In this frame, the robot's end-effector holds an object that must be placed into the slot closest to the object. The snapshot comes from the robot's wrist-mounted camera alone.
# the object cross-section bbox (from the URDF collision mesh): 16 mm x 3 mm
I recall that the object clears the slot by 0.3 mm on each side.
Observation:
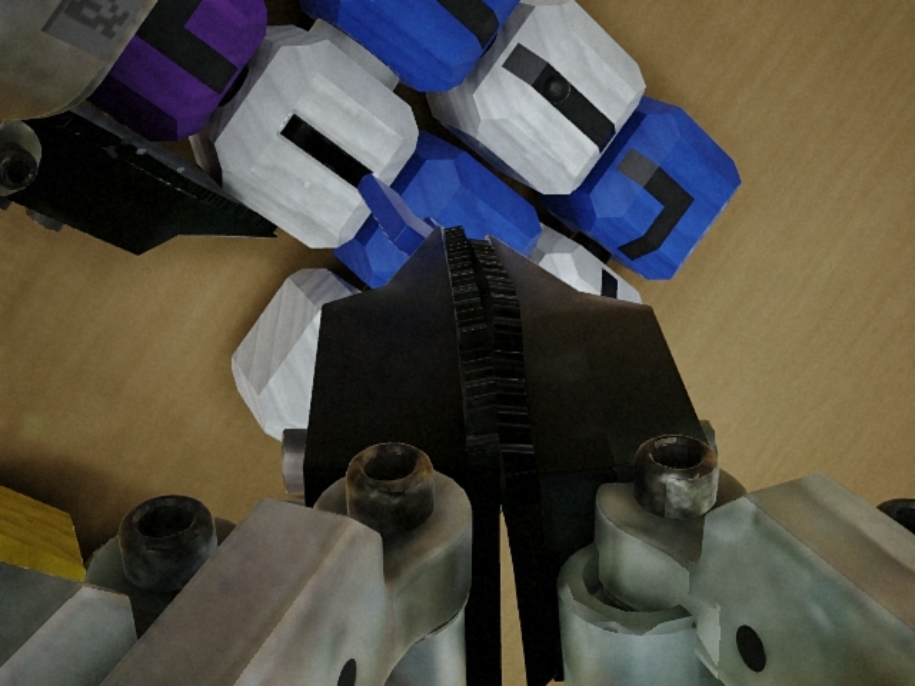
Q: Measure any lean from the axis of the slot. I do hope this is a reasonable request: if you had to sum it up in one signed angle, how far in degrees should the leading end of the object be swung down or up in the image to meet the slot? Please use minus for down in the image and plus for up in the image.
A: -4.0°
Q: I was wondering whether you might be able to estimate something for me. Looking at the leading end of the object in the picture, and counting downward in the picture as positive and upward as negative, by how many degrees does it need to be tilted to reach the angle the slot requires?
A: +4.0°
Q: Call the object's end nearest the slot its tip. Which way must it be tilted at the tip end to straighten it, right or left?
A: left
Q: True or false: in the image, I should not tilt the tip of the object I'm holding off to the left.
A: False
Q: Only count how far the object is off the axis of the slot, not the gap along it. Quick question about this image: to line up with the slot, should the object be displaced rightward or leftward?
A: It should be displaced leftward.
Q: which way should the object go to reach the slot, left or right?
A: left
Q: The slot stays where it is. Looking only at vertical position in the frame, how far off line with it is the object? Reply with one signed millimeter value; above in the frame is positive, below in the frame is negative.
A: -1.2 mm
